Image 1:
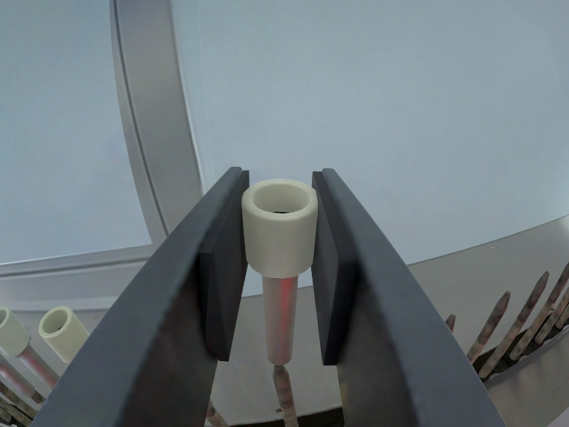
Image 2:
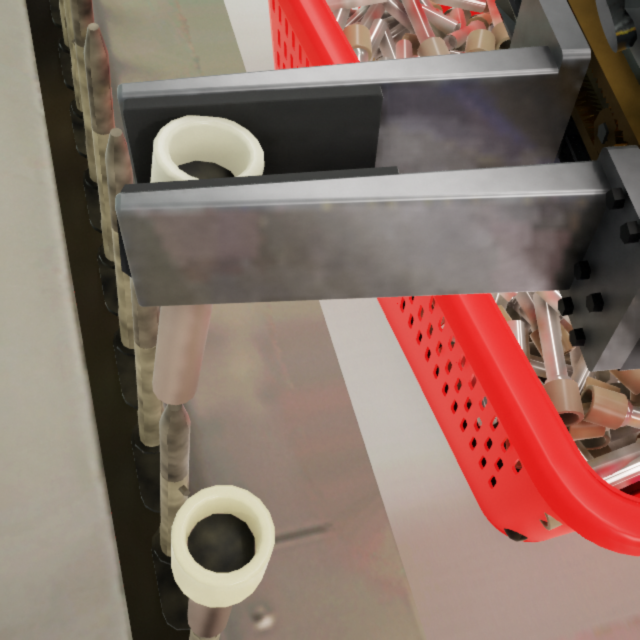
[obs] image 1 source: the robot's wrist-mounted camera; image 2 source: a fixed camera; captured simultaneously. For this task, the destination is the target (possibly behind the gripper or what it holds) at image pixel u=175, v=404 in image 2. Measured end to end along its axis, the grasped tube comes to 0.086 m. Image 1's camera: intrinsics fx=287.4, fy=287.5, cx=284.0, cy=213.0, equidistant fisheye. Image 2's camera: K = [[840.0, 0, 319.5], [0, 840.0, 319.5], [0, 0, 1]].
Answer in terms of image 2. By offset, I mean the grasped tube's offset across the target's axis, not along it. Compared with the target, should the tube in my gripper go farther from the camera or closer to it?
It should go closer to the camera.
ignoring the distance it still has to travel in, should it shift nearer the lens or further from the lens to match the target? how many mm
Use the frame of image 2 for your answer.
nearer the lens, 1.5 mm
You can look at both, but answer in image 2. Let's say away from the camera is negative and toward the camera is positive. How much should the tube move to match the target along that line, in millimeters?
+1.5 mm
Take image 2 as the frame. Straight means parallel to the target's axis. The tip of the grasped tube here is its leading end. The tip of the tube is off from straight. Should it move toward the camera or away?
away
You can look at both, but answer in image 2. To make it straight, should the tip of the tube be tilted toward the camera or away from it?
The tip should be tilted 6.1° away from the camera.
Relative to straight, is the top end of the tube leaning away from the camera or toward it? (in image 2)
It leans 6.1 degrees away from the camera.
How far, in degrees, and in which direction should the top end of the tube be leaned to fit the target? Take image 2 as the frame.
4.2° to the left
